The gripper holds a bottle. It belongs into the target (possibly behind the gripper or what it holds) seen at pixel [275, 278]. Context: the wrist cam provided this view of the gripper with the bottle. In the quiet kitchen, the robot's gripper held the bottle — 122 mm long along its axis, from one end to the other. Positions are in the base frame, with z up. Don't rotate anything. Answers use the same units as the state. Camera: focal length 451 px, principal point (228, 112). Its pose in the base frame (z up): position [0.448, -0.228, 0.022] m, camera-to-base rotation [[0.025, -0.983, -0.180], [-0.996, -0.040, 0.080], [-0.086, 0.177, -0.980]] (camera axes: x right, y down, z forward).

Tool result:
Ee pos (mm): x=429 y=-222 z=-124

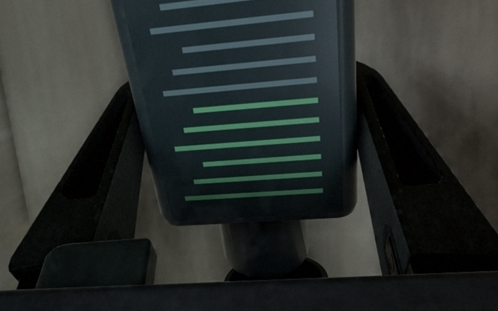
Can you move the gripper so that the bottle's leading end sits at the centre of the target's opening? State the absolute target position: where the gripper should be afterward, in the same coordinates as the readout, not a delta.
x=422 y=-225 z=-116
